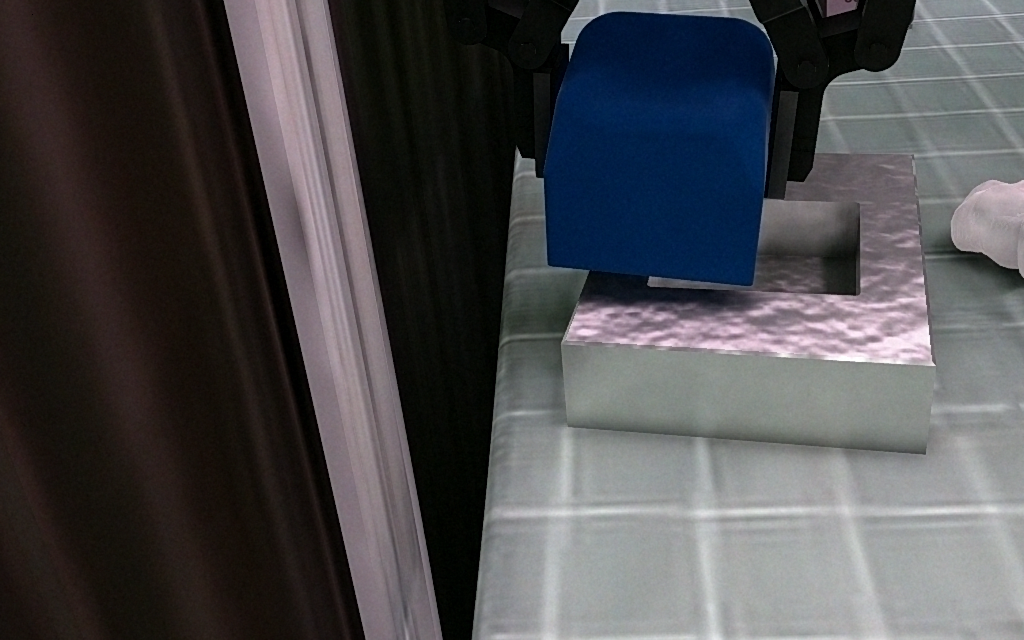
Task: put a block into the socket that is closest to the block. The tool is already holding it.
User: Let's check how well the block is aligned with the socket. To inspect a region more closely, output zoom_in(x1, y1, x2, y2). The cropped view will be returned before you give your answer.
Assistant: zoom_in(380, 0, 1000, 620)
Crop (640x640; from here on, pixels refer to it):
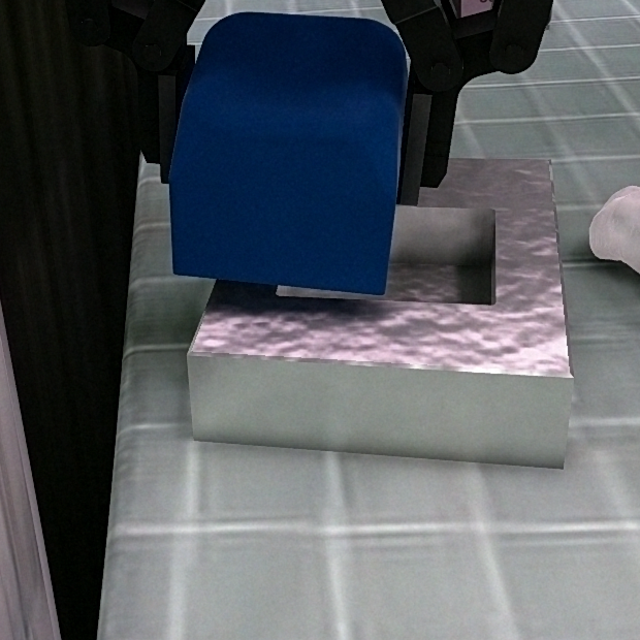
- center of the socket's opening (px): (390, 250)
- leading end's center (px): (289, 219)
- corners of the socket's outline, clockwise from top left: (302, 204), (495, 208), (496, 305), (275, 295)
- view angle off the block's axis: 52 degrees
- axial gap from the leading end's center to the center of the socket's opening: 17 mm
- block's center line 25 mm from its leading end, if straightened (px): (287, 145)
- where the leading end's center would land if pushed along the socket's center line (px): (291, 267)
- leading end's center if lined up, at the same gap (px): (391, 202)

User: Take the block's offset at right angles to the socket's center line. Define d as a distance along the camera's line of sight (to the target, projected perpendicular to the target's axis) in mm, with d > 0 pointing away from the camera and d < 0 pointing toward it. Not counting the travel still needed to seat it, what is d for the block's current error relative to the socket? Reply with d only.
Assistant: -11

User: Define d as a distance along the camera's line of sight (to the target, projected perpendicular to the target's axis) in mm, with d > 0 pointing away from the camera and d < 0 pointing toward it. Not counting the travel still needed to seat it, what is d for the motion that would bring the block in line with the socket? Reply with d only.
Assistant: 11

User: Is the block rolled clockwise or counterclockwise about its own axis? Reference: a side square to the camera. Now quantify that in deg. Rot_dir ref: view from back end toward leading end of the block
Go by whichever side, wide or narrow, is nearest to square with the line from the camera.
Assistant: 5 degrees clockwise

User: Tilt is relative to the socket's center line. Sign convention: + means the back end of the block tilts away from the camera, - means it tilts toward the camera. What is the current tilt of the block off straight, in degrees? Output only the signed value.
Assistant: -12

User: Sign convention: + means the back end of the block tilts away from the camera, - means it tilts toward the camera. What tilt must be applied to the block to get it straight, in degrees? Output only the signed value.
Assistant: +12

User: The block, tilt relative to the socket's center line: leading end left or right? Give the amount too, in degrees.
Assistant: 4 degrees left

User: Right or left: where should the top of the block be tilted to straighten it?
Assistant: left
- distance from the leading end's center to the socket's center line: 34 mm
